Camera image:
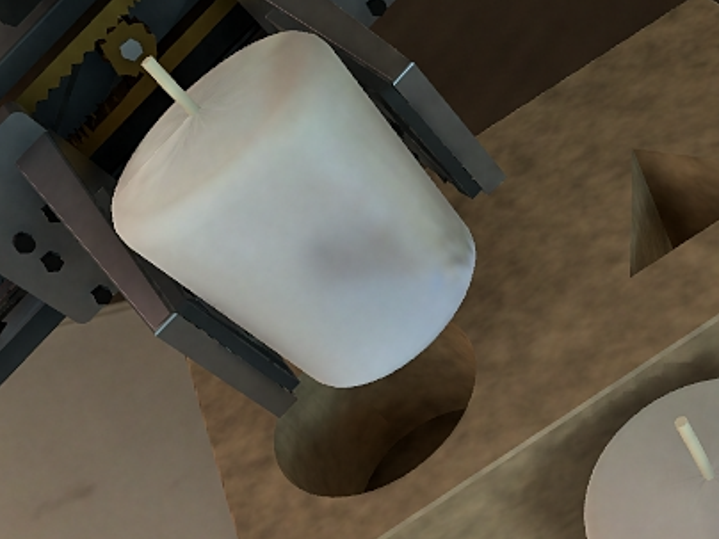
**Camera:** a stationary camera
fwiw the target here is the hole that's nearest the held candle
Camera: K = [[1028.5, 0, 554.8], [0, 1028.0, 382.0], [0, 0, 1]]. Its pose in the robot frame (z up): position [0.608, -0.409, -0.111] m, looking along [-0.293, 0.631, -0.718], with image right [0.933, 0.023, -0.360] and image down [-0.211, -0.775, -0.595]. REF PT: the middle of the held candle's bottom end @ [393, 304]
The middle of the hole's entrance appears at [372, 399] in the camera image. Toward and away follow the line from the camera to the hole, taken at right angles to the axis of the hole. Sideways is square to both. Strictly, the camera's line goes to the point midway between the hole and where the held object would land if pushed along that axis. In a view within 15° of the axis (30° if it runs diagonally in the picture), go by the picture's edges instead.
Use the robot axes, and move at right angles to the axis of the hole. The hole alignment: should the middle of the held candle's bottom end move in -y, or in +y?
-y
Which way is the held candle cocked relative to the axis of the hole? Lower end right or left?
Right
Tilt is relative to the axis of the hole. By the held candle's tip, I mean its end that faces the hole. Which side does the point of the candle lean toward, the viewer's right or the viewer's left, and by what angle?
The viewer's right, 8°
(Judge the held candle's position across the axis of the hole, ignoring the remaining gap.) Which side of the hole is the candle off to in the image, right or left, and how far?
Right, 12.1 mm
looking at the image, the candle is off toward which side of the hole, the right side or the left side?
the right side
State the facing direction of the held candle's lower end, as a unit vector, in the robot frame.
[0.18, -0.02, -0.98]
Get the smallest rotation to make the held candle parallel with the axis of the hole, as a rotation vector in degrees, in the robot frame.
[1, 11, 0]
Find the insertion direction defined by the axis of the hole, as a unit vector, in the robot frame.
[0.00, 0.00, -1.00]
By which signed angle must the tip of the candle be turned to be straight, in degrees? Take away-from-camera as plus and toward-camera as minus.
+7°
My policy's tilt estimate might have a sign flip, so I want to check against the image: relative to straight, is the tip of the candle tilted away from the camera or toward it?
The tip is tilted toward the camera.
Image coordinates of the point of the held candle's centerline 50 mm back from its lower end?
[146, 64]
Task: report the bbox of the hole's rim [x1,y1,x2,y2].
[273, 312, 476, 497]
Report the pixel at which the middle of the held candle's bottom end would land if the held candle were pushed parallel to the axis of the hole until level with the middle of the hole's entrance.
[435, 361]
